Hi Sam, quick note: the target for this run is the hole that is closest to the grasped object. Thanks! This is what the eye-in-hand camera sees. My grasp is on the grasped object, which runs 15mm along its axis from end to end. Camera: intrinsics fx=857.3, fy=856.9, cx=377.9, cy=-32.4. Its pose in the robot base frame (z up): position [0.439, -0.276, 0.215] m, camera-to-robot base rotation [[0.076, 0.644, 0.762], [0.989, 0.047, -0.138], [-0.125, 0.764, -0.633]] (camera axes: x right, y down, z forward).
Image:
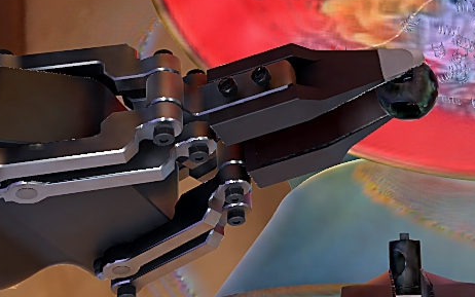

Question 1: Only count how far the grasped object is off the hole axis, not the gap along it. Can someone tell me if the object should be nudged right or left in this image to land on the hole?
It should be nudged left.
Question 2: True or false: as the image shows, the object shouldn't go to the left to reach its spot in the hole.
False
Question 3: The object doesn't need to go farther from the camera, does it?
No, it doesn't.
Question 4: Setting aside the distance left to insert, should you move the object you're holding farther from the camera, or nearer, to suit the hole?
Nearer
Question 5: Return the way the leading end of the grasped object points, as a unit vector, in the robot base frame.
[-0.26, -0.13, -0.96]
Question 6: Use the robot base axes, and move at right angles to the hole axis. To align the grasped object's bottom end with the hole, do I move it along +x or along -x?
-x
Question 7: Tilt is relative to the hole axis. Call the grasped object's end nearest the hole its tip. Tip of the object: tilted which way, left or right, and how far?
9° to the left
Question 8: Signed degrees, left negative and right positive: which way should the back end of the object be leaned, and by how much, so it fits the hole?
-9°
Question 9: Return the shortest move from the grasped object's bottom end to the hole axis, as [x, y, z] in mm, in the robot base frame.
[-2.5, -3.4, 0.0]
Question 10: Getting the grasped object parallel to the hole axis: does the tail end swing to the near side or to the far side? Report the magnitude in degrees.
Near side, 14°
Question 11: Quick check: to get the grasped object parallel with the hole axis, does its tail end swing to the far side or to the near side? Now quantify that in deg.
Near side, 14°
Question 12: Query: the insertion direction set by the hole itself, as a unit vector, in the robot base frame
[0.00, 0.00, -1.00]
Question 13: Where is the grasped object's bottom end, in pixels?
(404, 233)
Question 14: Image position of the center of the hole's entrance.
(405, 109)
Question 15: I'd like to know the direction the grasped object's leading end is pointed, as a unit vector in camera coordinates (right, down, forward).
[-0.03, -0.90, 0.43]
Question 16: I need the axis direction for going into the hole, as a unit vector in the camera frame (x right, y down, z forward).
[0.12, -0.76, 0.63]
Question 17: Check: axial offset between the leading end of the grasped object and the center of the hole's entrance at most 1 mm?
No
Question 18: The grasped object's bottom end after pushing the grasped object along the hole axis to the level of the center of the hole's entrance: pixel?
(417, 115)
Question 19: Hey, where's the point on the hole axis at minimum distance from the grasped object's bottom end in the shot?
(390, 228)
